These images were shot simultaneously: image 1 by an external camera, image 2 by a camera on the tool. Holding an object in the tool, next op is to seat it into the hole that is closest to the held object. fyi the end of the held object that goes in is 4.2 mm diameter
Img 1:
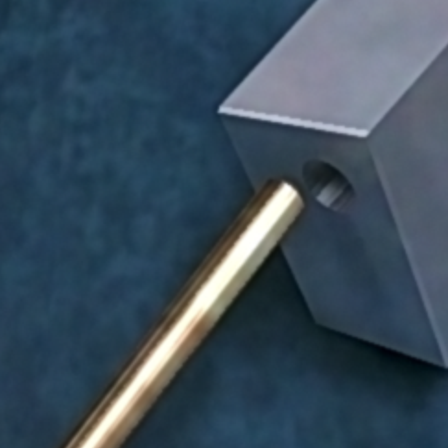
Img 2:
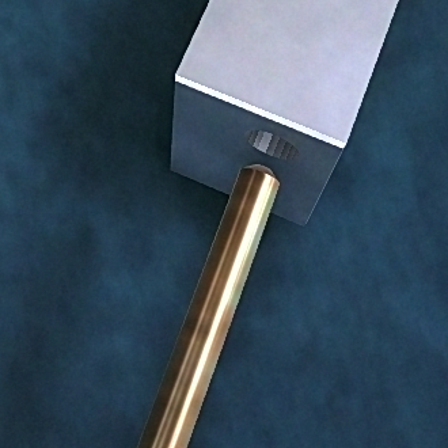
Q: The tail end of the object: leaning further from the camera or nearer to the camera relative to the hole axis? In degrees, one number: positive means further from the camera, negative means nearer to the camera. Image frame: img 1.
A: 1
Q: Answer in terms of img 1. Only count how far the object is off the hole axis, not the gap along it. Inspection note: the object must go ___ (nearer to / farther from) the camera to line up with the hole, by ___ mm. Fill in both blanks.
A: Farther from, 2.4 mm
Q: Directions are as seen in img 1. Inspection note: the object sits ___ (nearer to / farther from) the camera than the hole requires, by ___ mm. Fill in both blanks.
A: Nearer to, 2.4 mm
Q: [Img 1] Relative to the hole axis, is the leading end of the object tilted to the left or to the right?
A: Left
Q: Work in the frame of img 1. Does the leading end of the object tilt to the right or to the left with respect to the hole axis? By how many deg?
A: Left, 4°
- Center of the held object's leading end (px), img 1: (290, 187)
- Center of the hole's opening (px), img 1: (329, 186)
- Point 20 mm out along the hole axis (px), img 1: (189, 344)
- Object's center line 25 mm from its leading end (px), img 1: (122, 406)
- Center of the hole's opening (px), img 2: (271, 145)
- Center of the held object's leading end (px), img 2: (263, 167)
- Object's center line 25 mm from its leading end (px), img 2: (173, 416)
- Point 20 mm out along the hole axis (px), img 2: (200, 324)
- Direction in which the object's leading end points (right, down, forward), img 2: [0.37, -0.84, 0.39]
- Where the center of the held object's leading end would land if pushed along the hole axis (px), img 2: (276, 134)
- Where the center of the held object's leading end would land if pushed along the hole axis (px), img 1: (318, 156)
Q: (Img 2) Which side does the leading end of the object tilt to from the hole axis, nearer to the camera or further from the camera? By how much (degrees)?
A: Nearer, 4°
